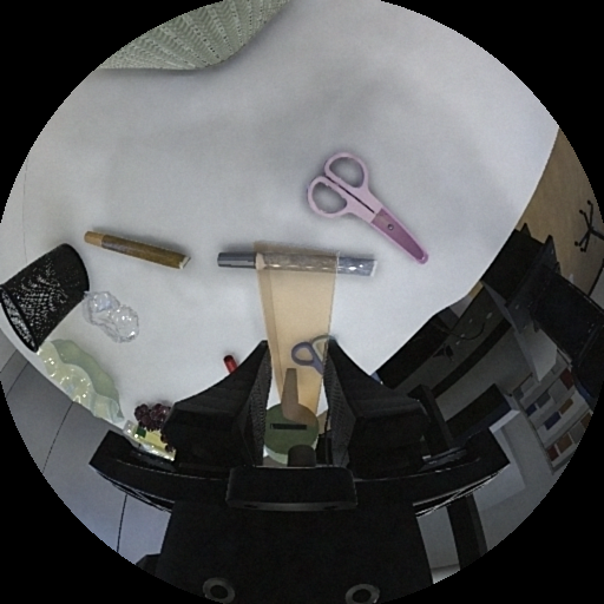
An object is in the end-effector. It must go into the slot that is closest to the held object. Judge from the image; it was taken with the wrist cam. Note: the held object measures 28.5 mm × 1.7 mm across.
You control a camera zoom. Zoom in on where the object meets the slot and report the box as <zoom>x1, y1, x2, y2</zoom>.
<zoom>240, 340, 370, 470</zoom>
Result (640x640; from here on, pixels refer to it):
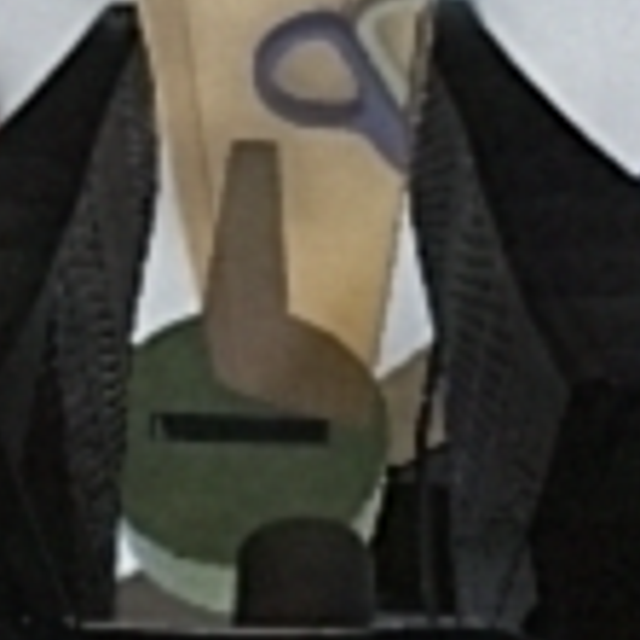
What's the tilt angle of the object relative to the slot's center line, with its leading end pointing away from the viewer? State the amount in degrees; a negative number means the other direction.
7.2
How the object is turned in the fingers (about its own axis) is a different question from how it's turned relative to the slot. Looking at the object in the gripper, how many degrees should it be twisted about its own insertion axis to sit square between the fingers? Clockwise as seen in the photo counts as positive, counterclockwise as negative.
-19.1°
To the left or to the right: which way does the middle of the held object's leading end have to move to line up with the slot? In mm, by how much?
left, 9.9 mm
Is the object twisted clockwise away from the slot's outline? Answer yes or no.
Yes
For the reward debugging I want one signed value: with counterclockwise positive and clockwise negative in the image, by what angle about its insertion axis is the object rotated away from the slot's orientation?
-17.9°
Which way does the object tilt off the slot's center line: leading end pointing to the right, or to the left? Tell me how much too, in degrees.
right, 1.0°
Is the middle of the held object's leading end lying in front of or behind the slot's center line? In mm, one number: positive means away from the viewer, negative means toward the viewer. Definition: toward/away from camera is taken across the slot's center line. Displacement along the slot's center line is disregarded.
-4.1
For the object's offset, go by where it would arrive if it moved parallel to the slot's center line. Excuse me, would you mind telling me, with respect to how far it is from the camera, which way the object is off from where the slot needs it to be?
Too near the camera
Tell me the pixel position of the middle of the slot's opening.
(239, 429)
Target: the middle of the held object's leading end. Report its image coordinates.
(290, 403)
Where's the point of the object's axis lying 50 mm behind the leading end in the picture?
(286, 296)
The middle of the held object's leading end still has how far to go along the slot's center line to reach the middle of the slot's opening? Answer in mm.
Hard to tell at this size: about 8 to 31 mm. A closer look would settle it.
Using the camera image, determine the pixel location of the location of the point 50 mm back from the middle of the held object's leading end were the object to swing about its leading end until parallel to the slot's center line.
(290, 258)
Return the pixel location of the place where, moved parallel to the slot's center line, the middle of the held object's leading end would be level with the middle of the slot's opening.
(290, 445)
